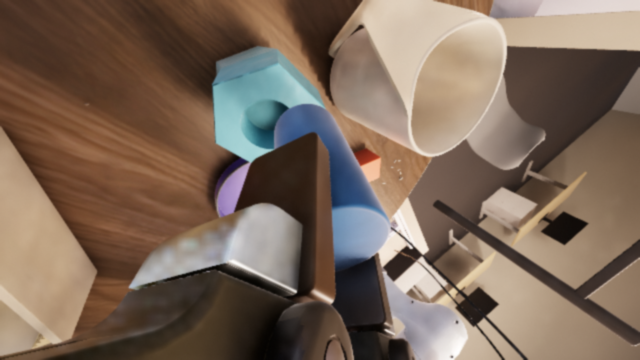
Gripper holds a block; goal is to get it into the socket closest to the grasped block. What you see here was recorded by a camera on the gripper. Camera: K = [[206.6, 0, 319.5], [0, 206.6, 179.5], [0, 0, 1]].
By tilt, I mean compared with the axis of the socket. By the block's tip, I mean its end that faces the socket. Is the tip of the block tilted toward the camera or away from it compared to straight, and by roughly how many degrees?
Away from the camera, 4°
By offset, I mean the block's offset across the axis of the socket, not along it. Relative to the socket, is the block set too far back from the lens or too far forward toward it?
Too far forward toward the lens, 10.2 mm.
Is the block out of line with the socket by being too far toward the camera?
Yes
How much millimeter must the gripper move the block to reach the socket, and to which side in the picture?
18.4 mm to the left
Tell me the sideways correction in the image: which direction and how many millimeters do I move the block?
Left, 18.4 mm
